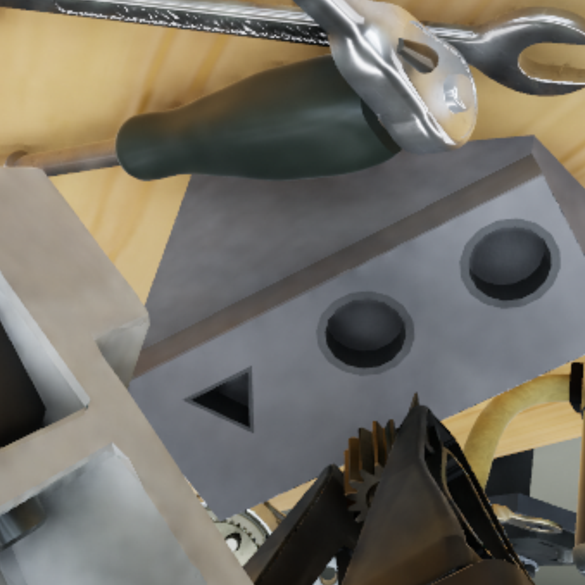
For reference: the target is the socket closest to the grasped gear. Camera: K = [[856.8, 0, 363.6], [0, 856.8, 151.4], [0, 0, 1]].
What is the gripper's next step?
Move the grasped gear 3.7 mm left and 6.5 mm to the near side. Then slide it straight in.

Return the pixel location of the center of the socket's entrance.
[365, 334]

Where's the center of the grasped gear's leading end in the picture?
[387, 453]

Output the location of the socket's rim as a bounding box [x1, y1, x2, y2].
[325, 299, 405, 368]

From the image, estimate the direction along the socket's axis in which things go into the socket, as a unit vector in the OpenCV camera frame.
[-0.02, -0.36, 0.93]

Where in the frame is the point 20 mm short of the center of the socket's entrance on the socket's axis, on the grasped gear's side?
[367, 382]

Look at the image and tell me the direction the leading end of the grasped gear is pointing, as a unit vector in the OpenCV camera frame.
[-0.03, -0.38, 0.93]

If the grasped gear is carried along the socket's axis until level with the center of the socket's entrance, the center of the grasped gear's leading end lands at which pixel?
[381, 355]
